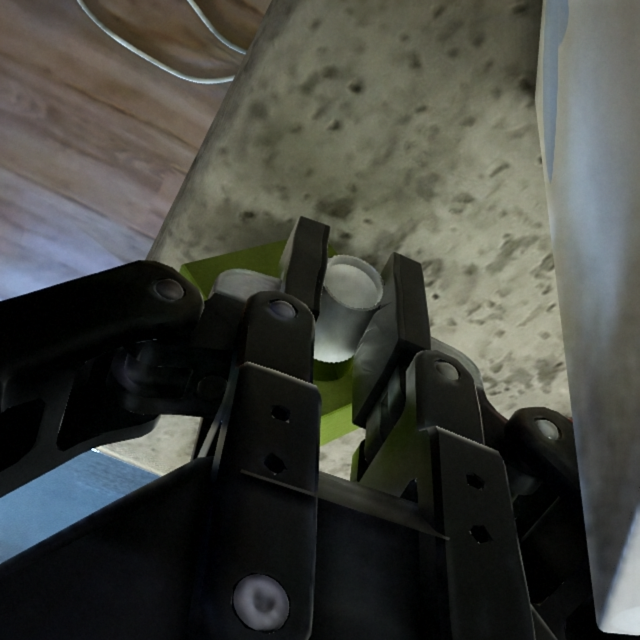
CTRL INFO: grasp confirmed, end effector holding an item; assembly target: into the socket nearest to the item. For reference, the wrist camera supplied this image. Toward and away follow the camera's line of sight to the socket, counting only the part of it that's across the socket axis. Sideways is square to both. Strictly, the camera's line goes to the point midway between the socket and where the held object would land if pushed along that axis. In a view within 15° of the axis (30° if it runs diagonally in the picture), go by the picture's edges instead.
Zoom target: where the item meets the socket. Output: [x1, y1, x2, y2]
[190, 230, 390, 430]
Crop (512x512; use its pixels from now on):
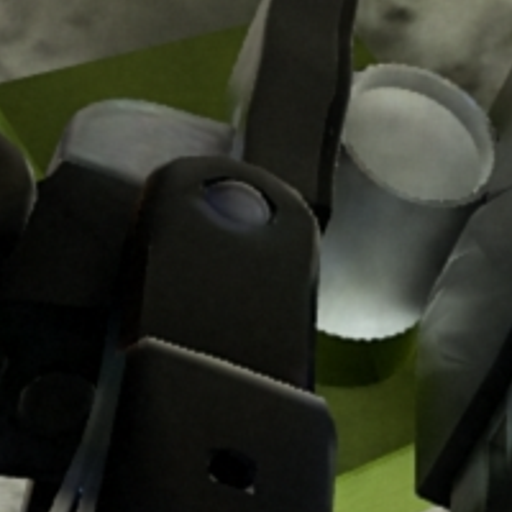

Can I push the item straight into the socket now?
No. Swing the item's tail end 4° away from the camera, pivoting on its leading end. Move the item 2.6 mm away from the camera. Then push it straight in.

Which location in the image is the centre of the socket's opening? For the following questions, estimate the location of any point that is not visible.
(319, 298)

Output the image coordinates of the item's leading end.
(340, 256)

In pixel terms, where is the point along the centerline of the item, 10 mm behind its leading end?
(381, 190)

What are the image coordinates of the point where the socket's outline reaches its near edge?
(278, 371)

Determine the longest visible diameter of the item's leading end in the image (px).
205

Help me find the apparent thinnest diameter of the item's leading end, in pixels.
153

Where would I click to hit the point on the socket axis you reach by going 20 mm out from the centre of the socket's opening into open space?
(399, 159)

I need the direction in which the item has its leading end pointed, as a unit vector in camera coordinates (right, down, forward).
[-0.34, 0.56, 0.75]

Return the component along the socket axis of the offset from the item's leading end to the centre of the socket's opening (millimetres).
8.9

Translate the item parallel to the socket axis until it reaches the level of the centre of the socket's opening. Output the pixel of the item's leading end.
(306, 315)
